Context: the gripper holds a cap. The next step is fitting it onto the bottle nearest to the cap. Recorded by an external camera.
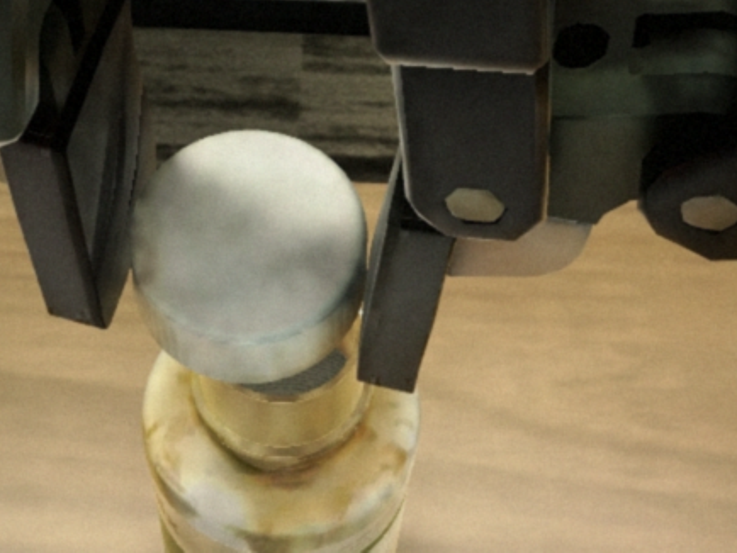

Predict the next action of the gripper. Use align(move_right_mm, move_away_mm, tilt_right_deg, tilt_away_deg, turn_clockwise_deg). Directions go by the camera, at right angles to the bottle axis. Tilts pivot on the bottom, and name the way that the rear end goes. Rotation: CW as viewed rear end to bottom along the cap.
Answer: align(4.1, 6.2, 0, 11, 0)
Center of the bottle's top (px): (282, 329)
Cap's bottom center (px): (250, 273)
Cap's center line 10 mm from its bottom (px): (249, 237)
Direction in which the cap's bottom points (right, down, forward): [-0.06, 0.50, 0.87]
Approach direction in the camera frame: [-0.04, 0.66, 0.75]
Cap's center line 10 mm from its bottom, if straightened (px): (248, 222)
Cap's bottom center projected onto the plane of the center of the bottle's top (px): (253, 369)
